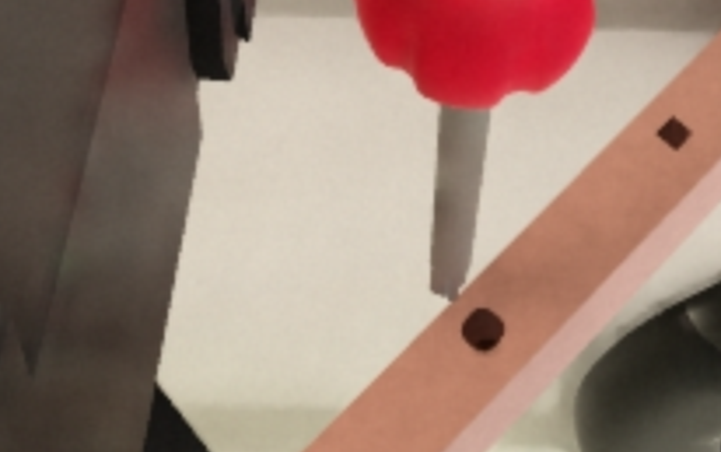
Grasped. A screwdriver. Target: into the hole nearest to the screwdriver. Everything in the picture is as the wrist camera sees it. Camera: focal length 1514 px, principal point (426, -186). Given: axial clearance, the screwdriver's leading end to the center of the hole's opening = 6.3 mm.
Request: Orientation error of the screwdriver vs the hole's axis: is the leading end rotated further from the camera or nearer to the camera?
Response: Further

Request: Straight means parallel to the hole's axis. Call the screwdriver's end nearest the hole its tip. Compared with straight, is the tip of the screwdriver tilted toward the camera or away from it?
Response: The tip is tilted 3° away from the camera.

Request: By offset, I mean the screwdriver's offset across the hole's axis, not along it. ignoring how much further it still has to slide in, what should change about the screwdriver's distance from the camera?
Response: make it closer

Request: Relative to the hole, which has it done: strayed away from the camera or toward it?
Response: away

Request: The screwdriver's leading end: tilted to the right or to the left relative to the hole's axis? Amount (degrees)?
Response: Left, 6 degrees

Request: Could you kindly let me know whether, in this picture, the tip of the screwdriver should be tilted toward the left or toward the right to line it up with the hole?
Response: The tip should be tilted toward the right.

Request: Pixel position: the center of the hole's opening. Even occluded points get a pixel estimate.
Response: (482, 329)

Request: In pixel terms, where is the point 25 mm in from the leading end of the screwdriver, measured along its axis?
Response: (452, 239)

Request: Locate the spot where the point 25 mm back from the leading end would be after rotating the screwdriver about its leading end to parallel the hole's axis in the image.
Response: (433, 234)

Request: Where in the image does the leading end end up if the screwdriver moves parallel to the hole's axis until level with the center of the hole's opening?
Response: (450, 308)

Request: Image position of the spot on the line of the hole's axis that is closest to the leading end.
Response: (480, 316)

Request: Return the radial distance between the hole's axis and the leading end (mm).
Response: 6 mm

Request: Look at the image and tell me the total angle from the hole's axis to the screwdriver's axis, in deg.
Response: 6 degrees
